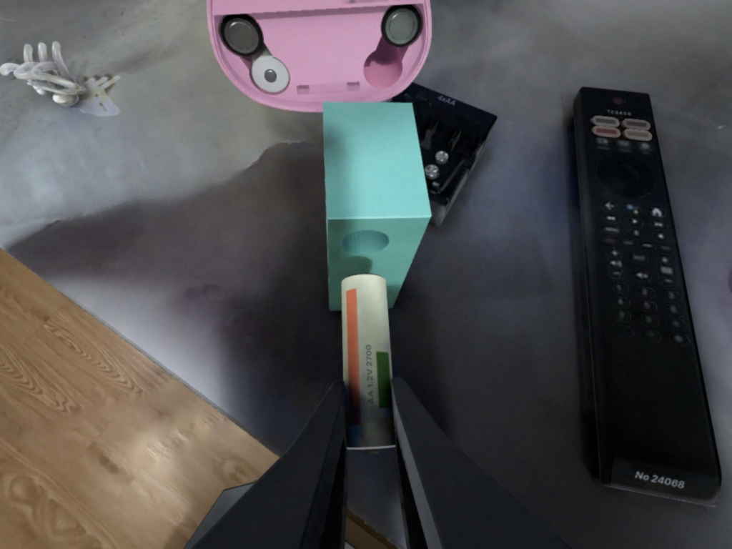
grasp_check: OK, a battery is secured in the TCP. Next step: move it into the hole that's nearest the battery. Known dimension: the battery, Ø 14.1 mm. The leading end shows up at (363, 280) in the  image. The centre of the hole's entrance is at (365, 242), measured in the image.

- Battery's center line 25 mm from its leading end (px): (367, 359)
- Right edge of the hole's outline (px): (389, 240)
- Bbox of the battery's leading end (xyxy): [341, 271, 385, 287]
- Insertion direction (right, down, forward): [-0.07, -0.91, 0.41]
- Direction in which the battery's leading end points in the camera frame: [-0.04, -0.93, 0.37]
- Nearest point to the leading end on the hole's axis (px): (369, 291)
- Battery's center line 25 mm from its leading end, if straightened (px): (369, 358)
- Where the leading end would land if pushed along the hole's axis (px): (359, 229)

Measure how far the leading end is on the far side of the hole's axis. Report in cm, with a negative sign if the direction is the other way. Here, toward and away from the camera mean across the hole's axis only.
-0.98

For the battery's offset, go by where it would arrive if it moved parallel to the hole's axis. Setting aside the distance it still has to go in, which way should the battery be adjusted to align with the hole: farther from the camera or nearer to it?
Farther

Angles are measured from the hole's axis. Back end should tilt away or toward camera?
toward

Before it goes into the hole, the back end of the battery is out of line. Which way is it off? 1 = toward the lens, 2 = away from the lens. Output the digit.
2

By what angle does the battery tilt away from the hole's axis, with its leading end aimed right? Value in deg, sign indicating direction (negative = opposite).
2

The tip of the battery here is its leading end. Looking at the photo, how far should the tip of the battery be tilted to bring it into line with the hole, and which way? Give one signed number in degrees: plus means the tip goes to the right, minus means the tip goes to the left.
-2°
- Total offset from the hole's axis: 0.99 cm
